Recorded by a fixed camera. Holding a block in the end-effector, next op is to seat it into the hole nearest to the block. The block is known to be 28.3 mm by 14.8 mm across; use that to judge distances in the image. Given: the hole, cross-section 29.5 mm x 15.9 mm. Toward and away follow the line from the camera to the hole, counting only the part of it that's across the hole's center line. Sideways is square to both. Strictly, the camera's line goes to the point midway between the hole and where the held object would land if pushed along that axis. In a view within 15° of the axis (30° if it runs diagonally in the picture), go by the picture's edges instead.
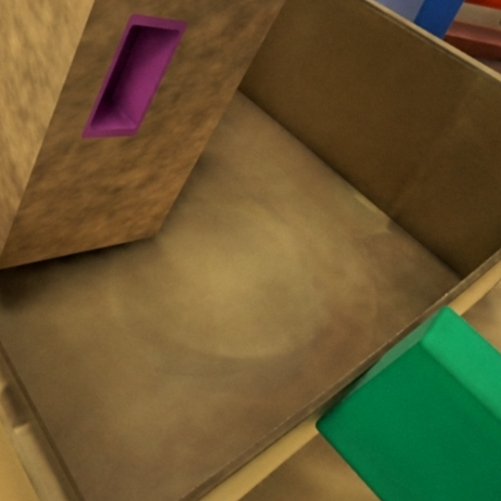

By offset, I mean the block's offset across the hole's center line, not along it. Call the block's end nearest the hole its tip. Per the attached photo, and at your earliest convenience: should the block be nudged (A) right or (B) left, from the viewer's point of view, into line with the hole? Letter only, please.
A
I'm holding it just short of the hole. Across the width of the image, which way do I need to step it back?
To the right.
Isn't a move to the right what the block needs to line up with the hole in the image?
Yes
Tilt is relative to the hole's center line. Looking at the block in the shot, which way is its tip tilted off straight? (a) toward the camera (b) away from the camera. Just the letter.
a
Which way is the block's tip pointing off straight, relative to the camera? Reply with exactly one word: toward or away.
toward
